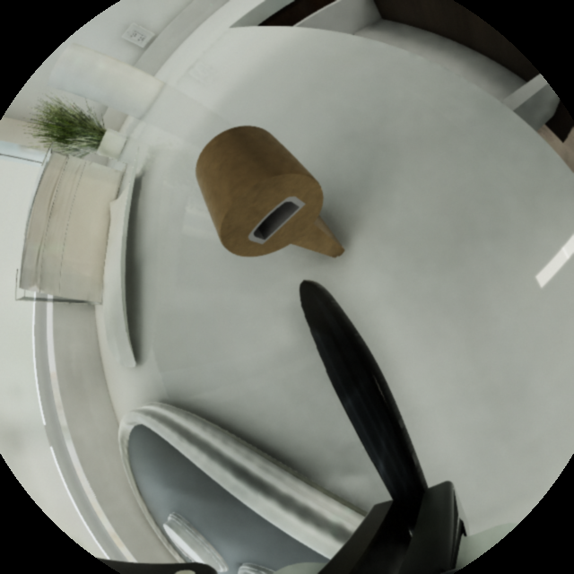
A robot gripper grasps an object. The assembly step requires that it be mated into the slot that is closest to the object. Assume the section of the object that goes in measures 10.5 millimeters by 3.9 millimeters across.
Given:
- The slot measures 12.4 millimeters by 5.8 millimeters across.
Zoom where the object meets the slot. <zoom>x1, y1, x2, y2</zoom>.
<zoom>190, 160, 430, 400</zoom>
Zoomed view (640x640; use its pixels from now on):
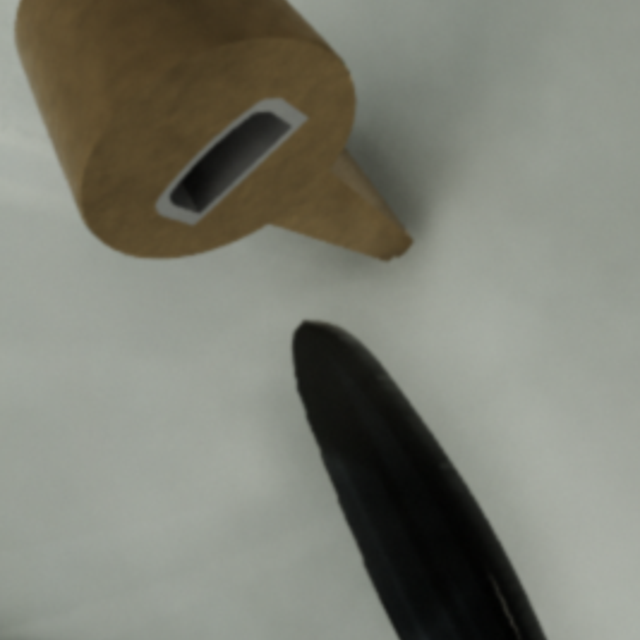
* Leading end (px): [304, 324]
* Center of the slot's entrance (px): [226, 162]
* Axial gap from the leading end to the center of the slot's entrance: 12 mm
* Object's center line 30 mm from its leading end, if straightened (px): [454, 588]

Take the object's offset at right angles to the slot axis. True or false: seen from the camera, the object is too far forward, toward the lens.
False

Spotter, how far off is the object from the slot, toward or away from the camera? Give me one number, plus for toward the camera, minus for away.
-14 mm

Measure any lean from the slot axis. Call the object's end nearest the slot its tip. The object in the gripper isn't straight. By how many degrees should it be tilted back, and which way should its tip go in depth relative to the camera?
2°, tip toward the camera

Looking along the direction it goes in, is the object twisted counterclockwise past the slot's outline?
Yes.

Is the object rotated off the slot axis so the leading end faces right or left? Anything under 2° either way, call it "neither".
neither
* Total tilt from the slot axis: 2°
